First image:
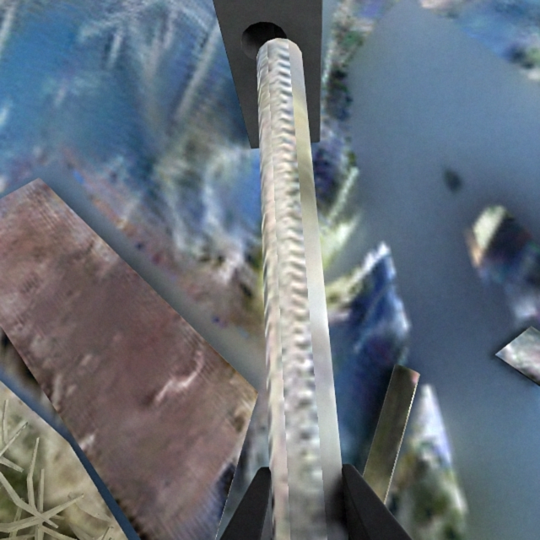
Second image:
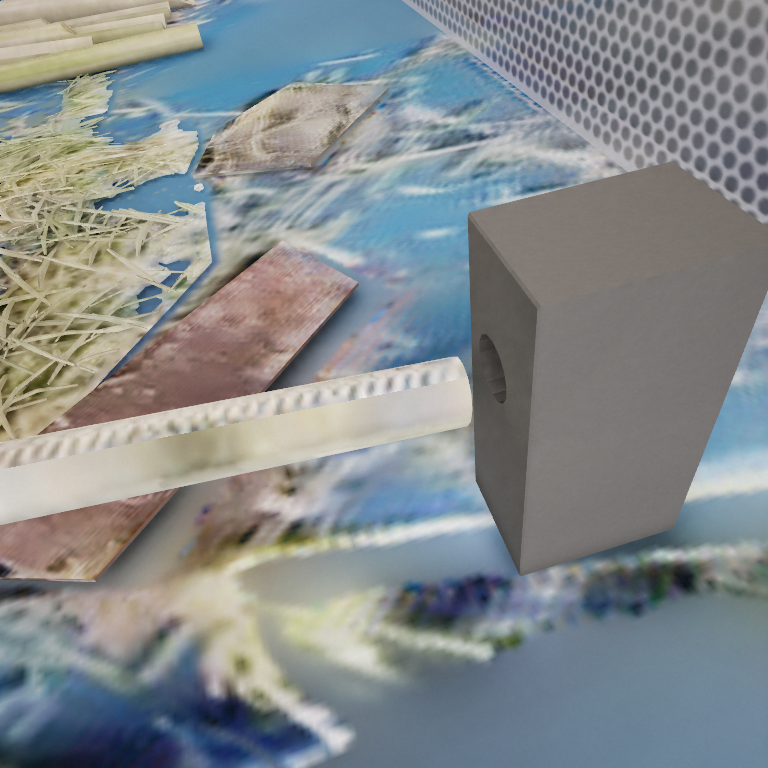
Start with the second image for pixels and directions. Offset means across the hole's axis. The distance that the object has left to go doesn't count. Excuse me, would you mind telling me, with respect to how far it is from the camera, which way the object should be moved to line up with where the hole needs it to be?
Farther from the camera

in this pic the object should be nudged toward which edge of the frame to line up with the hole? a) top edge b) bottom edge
a

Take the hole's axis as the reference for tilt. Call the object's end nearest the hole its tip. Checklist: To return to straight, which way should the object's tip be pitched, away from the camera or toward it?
The tip should be pitched 5° toward the camera.

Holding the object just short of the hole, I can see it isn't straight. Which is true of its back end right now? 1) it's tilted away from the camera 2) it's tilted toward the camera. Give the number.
2

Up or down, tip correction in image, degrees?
Up 4°

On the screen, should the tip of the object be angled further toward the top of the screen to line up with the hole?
Yes
